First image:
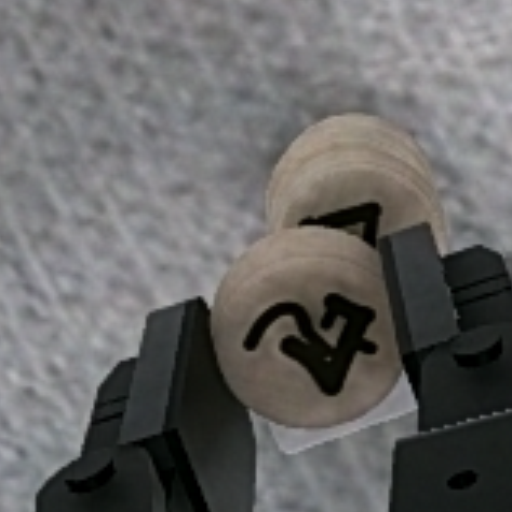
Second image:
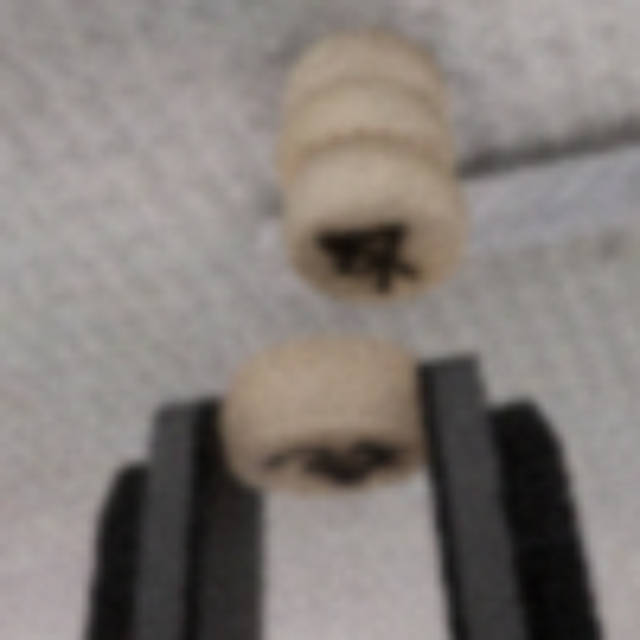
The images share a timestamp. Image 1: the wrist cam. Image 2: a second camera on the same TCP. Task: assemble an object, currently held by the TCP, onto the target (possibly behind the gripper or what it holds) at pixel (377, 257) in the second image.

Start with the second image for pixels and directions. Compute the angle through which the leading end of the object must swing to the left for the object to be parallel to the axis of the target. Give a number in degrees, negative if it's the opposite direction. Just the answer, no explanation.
-1.7

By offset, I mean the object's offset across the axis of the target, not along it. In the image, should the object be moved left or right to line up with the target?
Right

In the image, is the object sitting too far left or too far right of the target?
Left

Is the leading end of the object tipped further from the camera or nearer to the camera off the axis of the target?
Nearer
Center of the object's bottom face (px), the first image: [309, 306]
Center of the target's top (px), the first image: [358, 249]
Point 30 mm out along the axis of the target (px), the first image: [362, 329]
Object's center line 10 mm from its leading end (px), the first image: [312, 344]
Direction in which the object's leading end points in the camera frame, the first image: [-0.01, -0.26, 0.97]
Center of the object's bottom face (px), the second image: [328, 374]
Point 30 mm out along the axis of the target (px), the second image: [392, 475]
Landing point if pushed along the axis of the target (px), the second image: [325, 265]
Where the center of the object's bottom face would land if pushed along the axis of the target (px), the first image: [311, 264]

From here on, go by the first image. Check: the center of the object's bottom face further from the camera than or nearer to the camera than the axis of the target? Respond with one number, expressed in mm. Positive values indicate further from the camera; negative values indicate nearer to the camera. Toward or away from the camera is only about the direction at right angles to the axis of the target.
2
